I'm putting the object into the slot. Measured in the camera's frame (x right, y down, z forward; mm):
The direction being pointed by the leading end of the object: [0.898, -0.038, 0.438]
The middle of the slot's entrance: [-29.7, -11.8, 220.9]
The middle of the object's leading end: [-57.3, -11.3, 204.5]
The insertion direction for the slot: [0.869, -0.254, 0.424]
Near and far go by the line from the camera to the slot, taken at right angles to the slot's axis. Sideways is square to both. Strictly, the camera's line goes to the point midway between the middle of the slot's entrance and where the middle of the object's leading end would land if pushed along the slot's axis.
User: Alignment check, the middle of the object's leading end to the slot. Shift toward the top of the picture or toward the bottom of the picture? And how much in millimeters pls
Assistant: 7.6 mm down

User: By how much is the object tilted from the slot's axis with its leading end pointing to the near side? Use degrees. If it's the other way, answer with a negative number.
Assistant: 0

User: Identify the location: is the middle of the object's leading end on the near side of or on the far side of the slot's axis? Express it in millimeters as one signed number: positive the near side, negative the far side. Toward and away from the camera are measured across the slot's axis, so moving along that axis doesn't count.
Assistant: 2.8

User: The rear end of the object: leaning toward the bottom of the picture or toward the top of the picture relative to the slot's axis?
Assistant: up
